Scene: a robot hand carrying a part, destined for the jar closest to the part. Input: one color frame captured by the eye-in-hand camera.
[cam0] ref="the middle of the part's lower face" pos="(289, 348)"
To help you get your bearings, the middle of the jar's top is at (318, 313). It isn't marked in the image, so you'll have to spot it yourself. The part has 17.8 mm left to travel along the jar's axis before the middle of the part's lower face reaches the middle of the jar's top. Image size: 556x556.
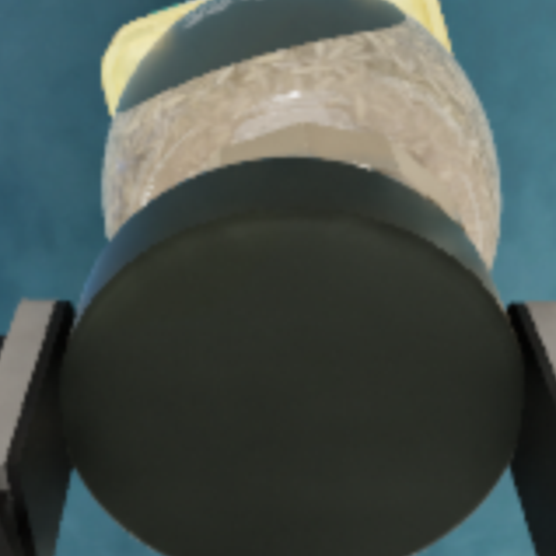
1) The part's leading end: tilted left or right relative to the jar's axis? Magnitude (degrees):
Right, 1°
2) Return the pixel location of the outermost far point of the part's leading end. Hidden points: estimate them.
(309, 503)
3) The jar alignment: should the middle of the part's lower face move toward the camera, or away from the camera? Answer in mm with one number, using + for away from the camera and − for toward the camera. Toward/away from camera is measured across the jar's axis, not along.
5.3
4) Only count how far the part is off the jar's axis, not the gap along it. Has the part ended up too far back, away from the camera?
No
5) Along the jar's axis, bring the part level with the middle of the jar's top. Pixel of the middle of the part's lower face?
(284, 289)
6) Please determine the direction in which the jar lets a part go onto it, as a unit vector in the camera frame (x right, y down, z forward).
[-0.10, -0.37, 0.92]
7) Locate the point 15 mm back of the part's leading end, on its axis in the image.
(292, 408)
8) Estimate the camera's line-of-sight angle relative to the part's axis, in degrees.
34°
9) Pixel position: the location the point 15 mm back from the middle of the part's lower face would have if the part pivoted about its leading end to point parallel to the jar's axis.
(294, 407)
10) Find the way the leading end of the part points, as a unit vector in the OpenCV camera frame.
[-0.08, -0.39, 0.92]
